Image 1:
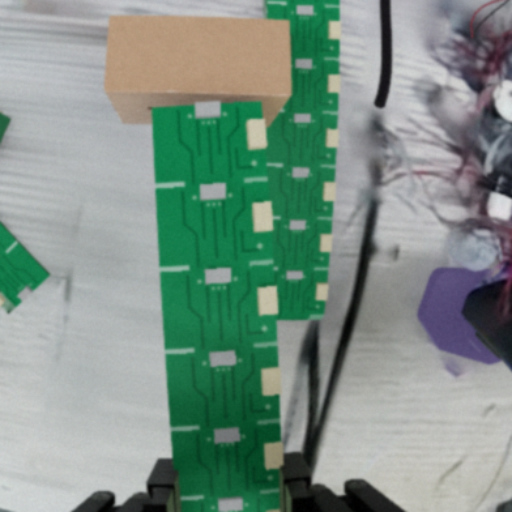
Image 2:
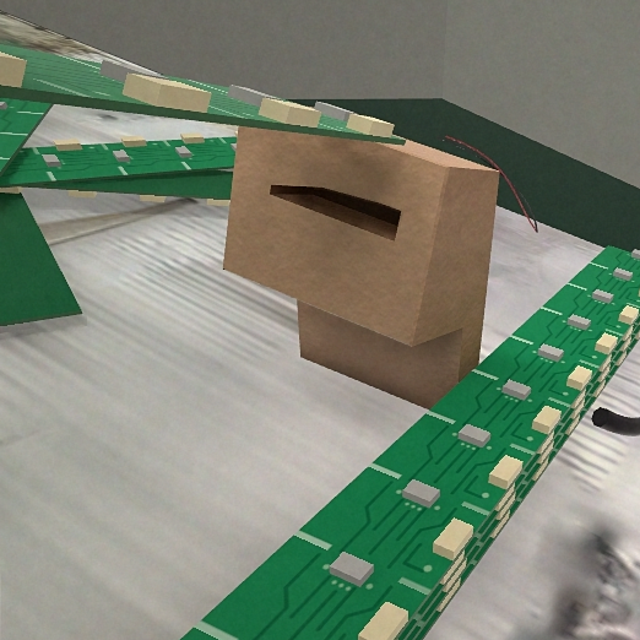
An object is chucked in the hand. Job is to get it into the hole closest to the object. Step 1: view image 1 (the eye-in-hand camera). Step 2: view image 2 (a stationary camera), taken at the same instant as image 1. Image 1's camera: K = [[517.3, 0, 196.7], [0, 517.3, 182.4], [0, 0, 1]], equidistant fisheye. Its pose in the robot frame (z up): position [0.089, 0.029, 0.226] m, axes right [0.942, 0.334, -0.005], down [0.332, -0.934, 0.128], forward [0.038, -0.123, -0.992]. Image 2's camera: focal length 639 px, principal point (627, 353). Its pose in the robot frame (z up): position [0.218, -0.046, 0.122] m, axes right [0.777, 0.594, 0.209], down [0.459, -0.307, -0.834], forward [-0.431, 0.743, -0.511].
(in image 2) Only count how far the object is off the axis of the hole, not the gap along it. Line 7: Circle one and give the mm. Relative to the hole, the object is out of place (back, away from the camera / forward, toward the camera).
Forward, toward the camera, 5.5 mm
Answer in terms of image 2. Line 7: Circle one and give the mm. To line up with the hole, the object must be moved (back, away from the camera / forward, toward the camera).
Back, away from the camera, 5.5 mm
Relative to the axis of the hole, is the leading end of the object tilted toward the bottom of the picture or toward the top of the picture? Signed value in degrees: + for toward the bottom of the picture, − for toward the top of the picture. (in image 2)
-1
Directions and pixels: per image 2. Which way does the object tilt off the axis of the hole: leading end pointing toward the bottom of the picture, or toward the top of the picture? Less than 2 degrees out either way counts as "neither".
neither
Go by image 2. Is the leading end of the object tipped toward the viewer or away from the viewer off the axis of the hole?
away
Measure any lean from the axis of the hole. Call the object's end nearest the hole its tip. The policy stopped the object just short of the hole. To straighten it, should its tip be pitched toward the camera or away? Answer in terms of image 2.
Its tip should be pitched toward the camera.
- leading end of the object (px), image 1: (206, 103)
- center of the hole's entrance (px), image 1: (200, 107)
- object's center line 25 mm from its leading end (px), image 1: (212, 193)
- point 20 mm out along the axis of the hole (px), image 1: (199, 170)
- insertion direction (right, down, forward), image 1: [0.02, -0.99, 0.11]
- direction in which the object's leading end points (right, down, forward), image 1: [-0.06, -0.99, 0.12]
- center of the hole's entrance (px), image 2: (333, 202)
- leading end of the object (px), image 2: (340, 116)
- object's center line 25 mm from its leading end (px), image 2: (252, 100)
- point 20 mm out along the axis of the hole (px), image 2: (262, 202)
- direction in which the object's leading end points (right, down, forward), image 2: [0.18, -0.24, 0.95]
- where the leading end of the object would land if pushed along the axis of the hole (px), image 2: (352, 118)
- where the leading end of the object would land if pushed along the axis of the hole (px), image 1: (206, 90)
